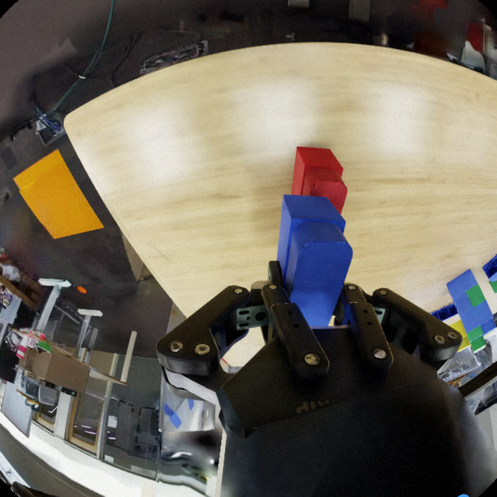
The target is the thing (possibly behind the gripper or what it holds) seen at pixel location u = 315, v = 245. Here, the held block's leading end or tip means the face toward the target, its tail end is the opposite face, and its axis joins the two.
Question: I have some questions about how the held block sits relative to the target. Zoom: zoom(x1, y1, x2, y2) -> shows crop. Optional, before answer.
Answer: zoom(210, 80, 450, 320)
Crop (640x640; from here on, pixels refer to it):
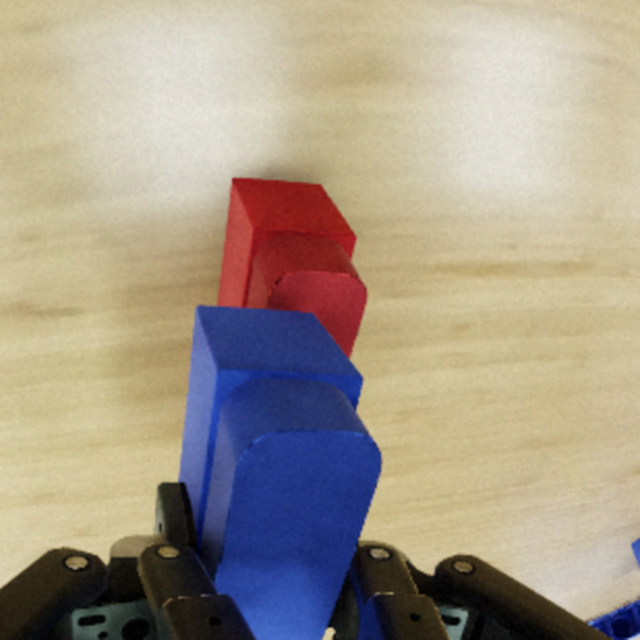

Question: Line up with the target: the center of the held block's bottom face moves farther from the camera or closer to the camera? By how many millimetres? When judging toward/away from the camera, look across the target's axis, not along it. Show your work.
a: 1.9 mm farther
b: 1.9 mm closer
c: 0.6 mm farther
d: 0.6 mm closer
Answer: Leading end at x=226, y=509, target at x=282, y=440
Gap along the axis ≈ 21.0 mm
Pushed straight on, it lands at x=218, y=457
Its miss has a component of 4.0 px farther from the camera
Scale that way ≈ 2.09 px/mm
Offset = 4.0 / 2.09 = 1.9 mm
Answer: b

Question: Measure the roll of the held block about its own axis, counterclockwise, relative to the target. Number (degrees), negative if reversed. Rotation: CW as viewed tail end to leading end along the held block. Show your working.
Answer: Across its leading end, its midline runs from x=174, y=508 to x=275, y=509
Matched to the target, that would run from x=174, y=509 to x=276, y=508
So it's rolled about 1° clockwise
Answer: -1

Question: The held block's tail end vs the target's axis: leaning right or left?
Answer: Right

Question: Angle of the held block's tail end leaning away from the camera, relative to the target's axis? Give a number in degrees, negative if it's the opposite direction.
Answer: -14
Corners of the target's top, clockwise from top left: x=271, y=268, x=376, y=276, x=283, y=549, x=212, y=550
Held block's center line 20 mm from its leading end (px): x=236, y=553
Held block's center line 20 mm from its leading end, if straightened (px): x=233, y=565
